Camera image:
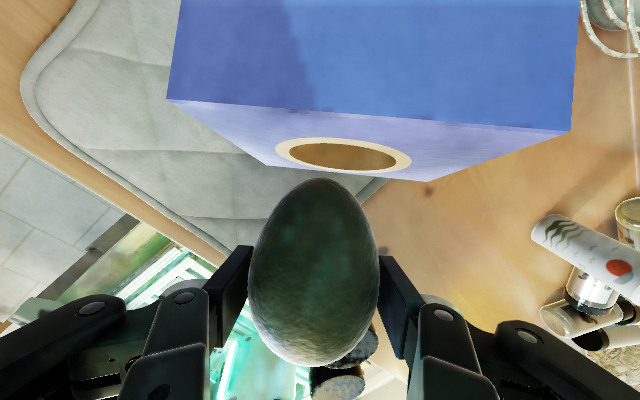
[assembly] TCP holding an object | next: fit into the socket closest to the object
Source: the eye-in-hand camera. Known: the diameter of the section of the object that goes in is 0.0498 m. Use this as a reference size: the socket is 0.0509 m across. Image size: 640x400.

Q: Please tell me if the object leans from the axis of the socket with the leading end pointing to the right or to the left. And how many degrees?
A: 1 degree left
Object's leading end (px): [323, 177]
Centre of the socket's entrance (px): [341, 159]
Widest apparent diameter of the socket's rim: 108 px
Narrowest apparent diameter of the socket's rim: 25 px
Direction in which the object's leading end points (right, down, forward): [0.10, -0.99, 0.04]
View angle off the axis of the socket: 77 degrees
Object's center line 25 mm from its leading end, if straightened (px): [317, 229]
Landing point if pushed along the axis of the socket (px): [326, 156]
